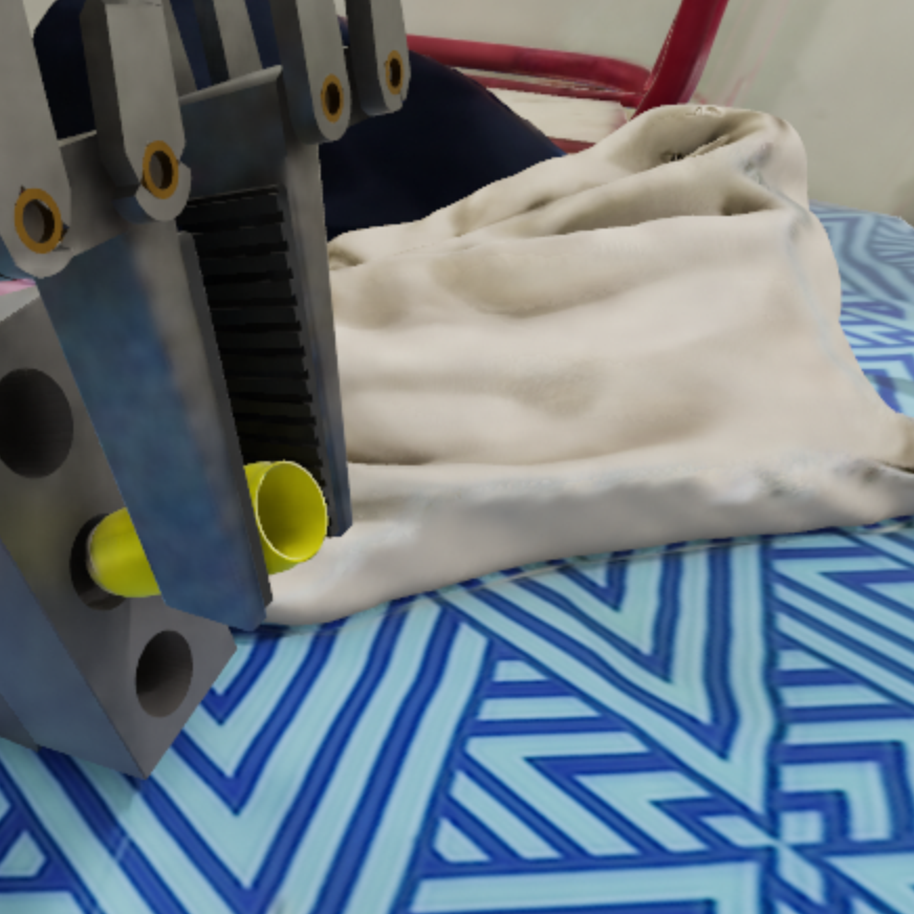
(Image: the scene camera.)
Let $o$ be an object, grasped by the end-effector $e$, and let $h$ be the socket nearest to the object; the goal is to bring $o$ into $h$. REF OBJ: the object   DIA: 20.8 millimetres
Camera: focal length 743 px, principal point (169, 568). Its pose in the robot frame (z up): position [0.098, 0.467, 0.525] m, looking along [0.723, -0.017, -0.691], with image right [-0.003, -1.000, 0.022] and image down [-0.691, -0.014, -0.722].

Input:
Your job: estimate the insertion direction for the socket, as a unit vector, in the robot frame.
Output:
[0.51, 0.75, -0.42]
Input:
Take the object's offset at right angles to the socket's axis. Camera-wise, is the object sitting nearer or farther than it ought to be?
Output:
nearer
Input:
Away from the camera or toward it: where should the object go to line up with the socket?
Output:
Away from it
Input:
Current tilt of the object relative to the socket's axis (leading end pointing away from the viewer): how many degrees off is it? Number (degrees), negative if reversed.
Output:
14
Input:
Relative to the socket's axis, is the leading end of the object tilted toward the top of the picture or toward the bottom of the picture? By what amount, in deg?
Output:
10° down
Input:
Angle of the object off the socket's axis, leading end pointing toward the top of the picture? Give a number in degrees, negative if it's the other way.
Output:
-10
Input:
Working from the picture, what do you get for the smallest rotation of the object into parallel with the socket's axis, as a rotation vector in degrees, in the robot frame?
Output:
[15, -7, 4]
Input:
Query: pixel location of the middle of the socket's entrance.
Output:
(106, 562)
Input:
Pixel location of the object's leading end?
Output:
(118, 556)
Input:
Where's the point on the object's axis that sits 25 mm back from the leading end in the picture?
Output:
(181, 540)
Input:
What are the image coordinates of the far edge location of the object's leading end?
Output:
(149, 557)
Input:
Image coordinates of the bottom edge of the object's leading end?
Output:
(118, 594)
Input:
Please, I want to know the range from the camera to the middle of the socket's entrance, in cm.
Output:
18.1 cm
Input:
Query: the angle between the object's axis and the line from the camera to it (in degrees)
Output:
33
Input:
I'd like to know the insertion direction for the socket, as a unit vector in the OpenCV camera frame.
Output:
[-0.76, -0.06, 0.65]
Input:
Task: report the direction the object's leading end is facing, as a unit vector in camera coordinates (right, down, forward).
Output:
[-0.59, 0.12, 0.80]
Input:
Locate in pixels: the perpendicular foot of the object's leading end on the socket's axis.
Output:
(121, 563)
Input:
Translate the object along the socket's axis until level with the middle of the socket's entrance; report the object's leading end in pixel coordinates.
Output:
(103, 555)
